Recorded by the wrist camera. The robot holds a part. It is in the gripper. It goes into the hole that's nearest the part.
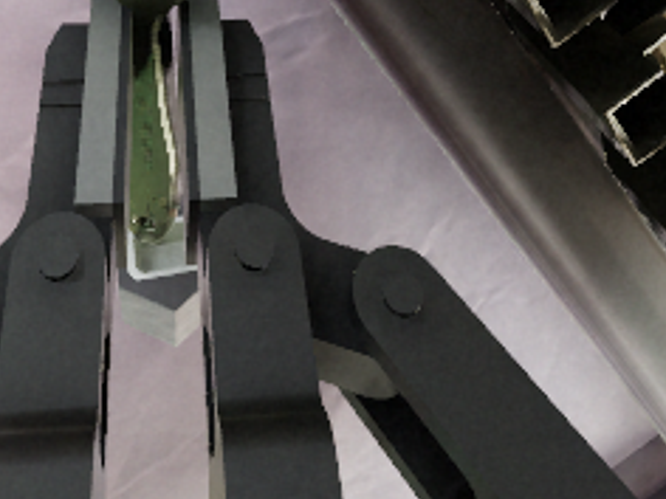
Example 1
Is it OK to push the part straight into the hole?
No. Roll the part 27 degrees counterclockwise, as seen from its back end. Shift the part 4 mm right. Then push it straight in.
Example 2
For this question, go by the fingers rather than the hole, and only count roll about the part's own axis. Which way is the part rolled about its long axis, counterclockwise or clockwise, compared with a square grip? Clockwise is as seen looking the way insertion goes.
Clockwise
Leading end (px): (149, 229)
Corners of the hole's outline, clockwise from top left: (131, 229), (198, 218), (205, 262), (135, 275)
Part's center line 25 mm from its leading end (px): (148, 177)
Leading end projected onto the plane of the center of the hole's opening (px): (150, 242)
